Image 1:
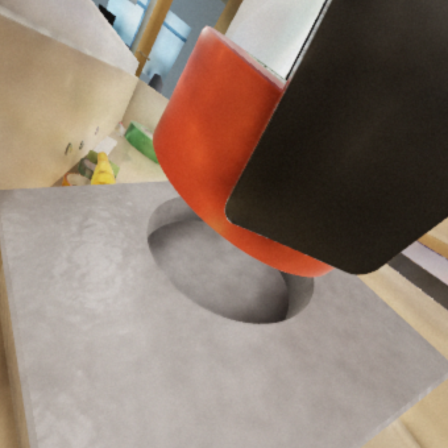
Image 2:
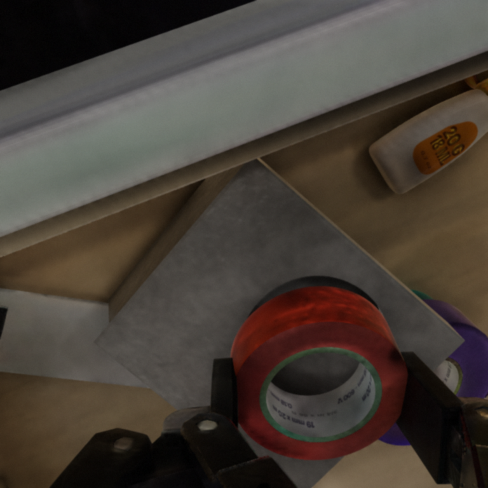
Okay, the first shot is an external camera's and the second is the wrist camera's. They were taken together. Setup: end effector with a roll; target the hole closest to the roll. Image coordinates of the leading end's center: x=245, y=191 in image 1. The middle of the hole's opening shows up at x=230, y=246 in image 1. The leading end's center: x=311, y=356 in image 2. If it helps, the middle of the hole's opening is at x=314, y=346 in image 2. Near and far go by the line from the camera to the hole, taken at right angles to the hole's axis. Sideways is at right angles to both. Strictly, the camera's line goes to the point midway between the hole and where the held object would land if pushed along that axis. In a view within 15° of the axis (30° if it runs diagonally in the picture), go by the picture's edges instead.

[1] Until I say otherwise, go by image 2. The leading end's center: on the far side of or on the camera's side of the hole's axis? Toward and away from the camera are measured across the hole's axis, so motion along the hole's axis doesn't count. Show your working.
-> Image 2: leading end at x=311, y=356, hole at x=314, y=346
Image 1: leading end at x=245, y=191, hole at x=230, y=246
Let g be the gap along the axis, d the offset away from image 2's camera, and s the offset to the right in image 2
s ≈ -1.7 mm
In image 2 it looks 2.8 mm out along the axis: 0.39 g + 0.92 d + 0.01 s = 2.8
In image 1 it looks 13.1 mm out along the axis: 0.82 g + 0.17 d + 0.55 s = 13.1
Solving: g = 18.1 mm, d = -4.6 mm
=> camera's side
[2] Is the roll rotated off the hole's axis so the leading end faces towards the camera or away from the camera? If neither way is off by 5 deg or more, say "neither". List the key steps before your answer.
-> Leading end at x=311, y=356
10 mm back along its center line: x=316, y=375
If it were straight, that would be at x=313, y=369
The difference has a component of 7.0 px away from the camera
At about 3.03 px/mm, that's 7.0 / 3.03 = 2.3 mm
Its back end leans asin(2.3 / 10) = 13° that way, so its leading end points towards the camera
=> towards
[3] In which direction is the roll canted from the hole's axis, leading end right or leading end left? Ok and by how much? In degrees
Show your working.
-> Leading end at x=311, y=356
10 mm back along its center line: x=316, y=375
If it were straight, that would be at x=313, y=369
The difference has a component of 2.0 px right
At about 3.27 px/mm, that's 2.0 / 3.27 = 0.6 mm
Its back end leans asin(0.6 / 10) = 3° that way, so its leading end points left
=> left, 3 deg
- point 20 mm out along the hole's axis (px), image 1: x=268, y=187
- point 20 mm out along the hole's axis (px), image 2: x=319, y=371
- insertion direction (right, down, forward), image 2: [0.06, -0.20, 0.98]
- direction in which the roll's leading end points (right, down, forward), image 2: [-0.04, -0.40, 0.91]
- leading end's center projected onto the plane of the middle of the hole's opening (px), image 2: x=307, y=335
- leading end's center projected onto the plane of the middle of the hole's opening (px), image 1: x=215, y=245
